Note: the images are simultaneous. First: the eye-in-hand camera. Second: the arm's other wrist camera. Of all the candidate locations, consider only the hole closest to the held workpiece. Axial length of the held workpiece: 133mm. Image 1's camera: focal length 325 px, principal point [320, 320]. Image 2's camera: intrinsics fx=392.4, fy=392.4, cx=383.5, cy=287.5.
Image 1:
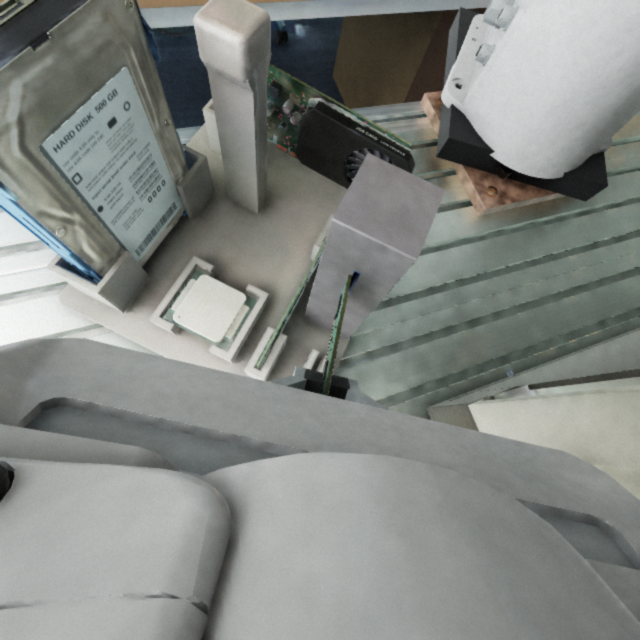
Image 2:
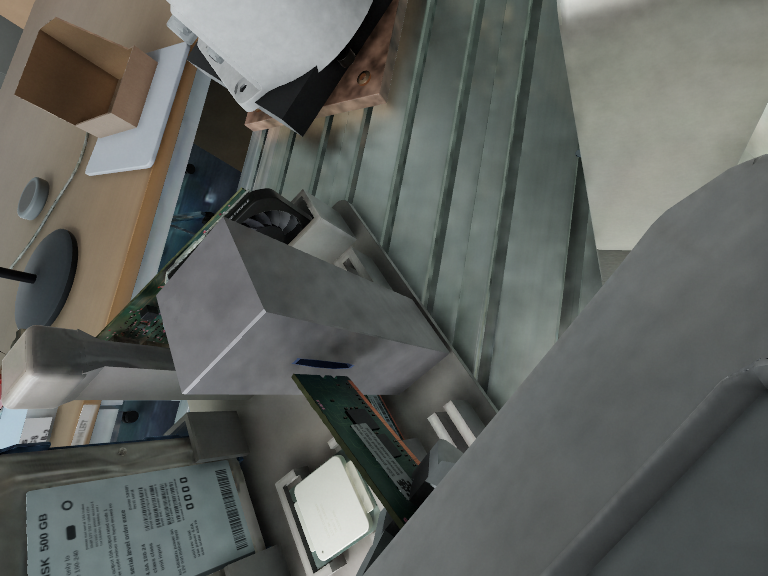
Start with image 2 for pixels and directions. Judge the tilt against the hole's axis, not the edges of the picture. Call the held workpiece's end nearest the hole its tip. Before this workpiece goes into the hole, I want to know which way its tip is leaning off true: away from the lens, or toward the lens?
Away from the lens

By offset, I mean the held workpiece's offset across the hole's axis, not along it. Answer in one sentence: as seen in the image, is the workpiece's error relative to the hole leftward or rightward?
Its error is leftward.

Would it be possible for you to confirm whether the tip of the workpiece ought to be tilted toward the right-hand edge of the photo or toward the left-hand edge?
It ought to be tilted toward the right-hand edge.

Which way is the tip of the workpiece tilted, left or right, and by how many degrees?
Left, 10 degrees
